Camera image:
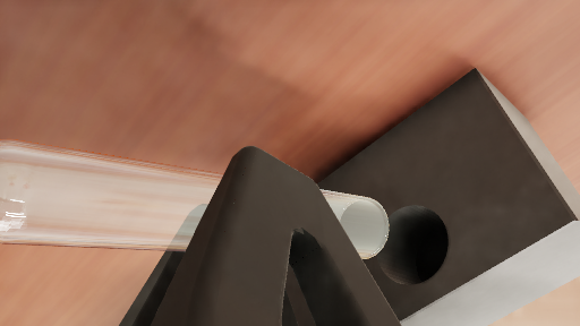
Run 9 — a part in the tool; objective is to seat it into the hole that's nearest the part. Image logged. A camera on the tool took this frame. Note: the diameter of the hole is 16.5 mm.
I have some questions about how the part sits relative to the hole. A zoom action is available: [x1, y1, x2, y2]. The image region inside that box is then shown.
[300, 146, 480, 326]
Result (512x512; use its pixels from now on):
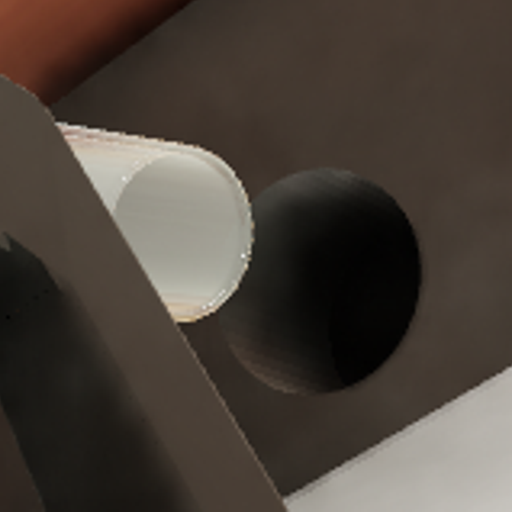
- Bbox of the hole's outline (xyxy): [215, 168, 420, 394]
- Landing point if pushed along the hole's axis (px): (290, 278)
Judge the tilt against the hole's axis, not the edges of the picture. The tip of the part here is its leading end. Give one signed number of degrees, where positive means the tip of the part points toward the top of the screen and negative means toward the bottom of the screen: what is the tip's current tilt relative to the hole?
9
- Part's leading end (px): (177, 233)
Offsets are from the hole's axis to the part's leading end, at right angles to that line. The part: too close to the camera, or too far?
Too far
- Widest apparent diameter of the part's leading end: 177 px
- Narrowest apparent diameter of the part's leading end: 148 px
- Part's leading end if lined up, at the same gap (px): (202, 233)
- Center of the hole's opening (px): (314, 279)
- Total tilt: 9 degrees
